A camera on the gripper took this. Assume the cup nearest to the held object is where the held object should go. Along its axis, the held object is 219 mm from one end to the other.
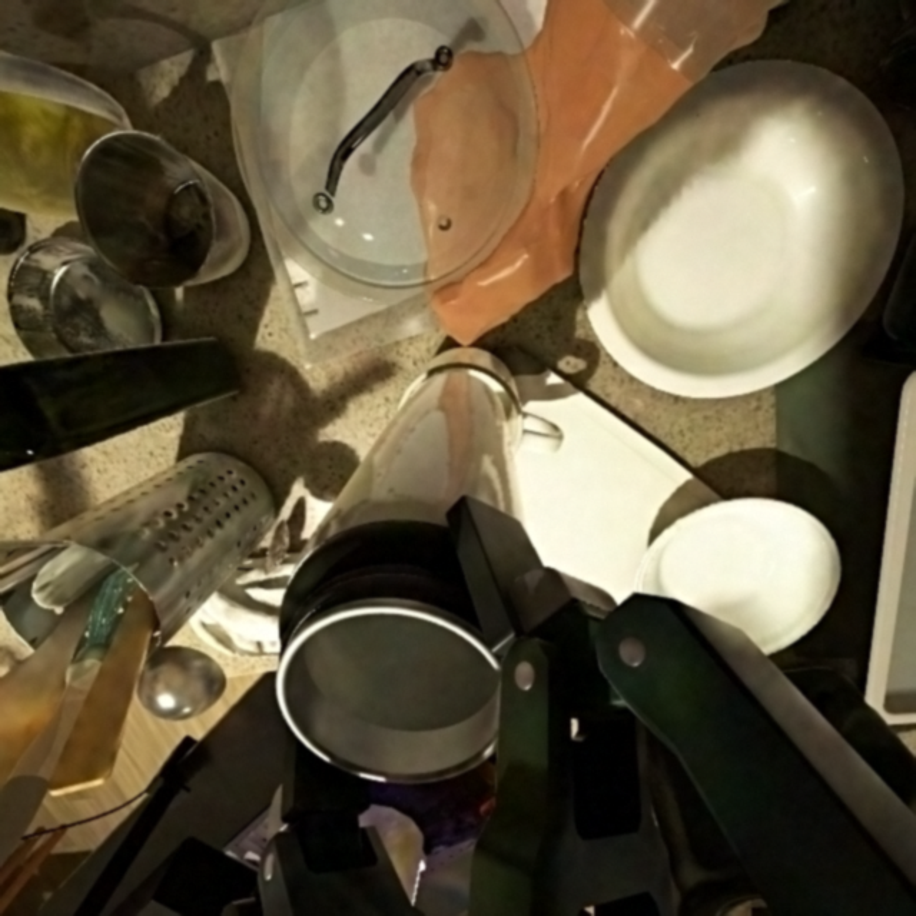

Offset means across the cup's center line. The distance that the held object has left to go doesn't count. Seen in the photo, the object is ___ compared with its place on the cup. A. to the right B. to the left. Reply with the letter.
B
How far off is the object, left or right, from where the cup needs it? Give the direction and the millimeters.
4 mm left
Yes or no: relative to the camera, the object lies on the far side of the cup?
No
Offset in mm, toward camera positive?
8 mm
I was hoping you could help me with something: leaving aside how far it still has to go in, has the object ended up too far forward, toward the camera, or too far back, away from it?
forward
